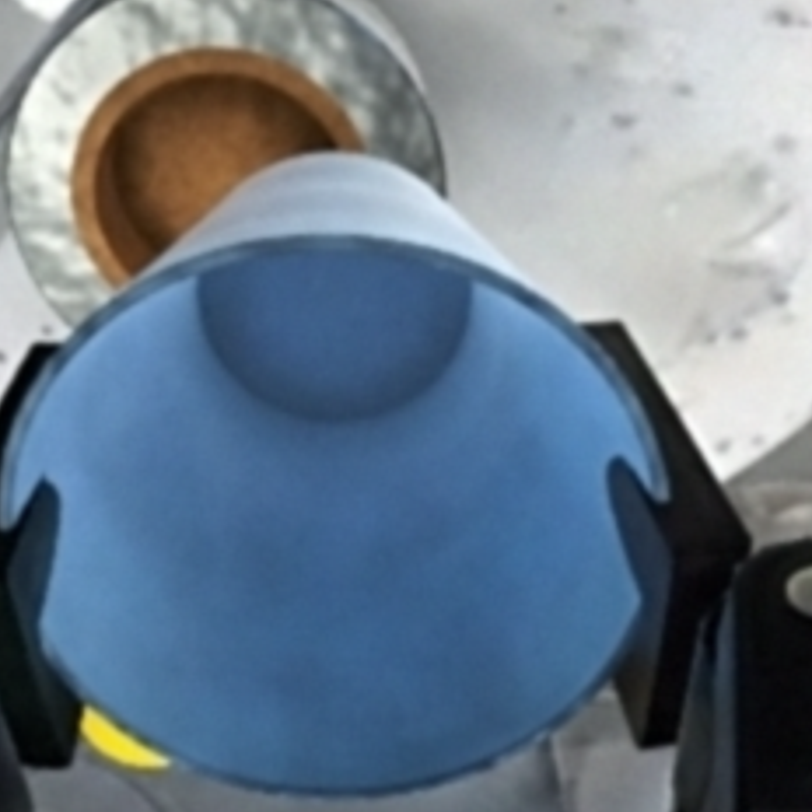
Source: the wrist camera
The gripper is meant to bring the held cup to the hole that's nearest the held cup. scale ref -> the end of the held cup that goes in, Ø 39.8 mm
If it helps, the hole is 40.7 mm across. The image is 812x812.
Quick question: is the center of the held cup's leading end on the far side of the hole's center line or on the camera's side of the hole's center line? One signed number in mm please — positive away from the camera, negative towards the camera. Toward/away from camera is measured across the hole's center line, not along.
0
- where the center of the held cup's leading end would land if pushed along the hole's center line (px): [336, 224]
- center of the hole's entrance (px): [219, 200]
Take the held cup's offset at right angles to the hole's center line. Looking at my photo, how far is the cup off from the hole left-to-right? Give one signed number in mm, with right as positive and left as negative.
+19 mm
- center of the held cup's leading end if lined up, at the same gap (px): [196, 263]
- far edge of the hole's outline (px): [200, 315]
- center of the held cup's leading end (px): [334, 291]
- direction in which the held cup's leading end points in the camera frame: [-0.08, -0.16, 0.98]
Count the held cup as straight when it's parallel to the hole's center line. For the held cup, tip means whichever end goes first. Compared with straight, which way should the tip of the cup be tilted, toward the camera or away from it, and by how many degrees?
Toward the camera, 8°
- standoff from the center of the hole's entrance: 25 mm
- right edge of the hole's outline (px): [347, 225]
